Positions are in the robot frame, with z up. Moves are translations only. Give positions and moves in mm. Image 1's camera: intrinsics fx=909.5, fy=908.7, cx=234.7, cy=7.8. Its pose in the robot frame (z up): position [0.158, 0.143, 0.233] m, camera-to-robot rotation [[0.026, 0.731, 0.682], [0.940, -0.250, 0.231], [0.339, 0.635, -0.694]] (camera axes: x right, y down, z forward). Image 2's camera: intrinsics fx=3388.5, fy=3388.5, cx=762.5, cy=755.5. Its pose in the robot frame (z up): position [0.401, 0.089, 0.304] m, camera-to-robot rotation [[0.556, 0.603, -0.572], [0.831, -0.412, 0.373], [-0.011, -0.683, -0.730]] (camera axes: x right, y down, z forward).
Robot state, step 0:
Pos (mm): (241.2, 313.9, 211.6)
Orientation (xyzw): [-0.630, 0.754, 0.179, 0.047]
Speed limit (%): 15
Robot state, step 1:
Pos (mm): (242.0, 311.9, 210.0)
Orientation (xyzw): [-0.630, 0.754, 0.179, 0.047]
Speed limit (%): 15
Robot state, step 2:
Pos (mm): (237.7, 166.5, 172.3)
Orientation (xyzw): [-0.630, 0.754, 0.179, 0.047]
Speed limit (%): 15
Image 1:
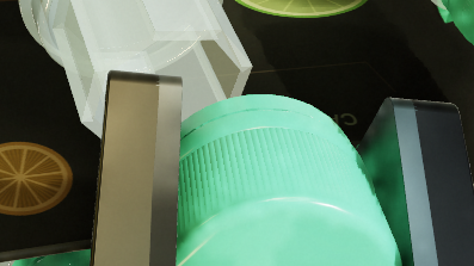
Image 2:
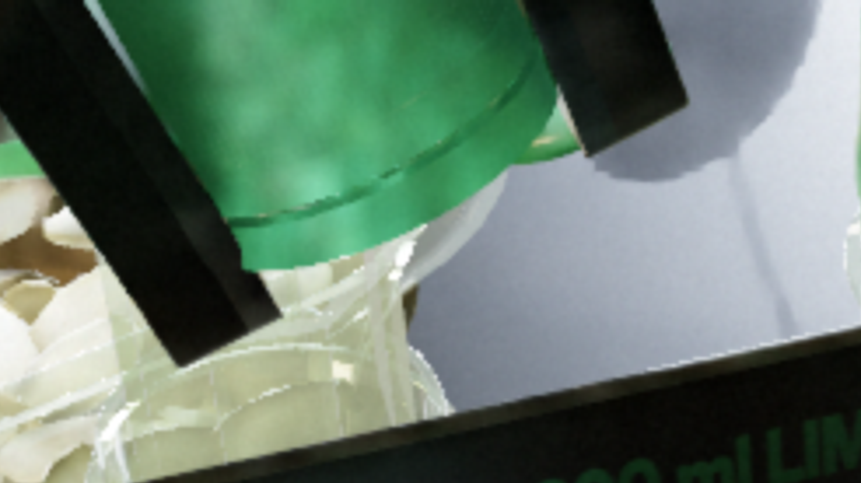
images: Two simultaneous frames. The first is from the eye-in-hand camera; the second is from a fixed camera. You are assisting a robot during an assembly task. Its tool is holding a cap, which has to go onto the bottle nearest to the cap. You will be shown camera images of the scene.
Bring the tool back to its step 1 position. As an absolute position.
(242.0, 311.9, 210.0)
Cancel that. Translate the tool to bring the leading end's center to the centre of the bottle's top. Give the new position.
(229.2, 160.0, 162.6)
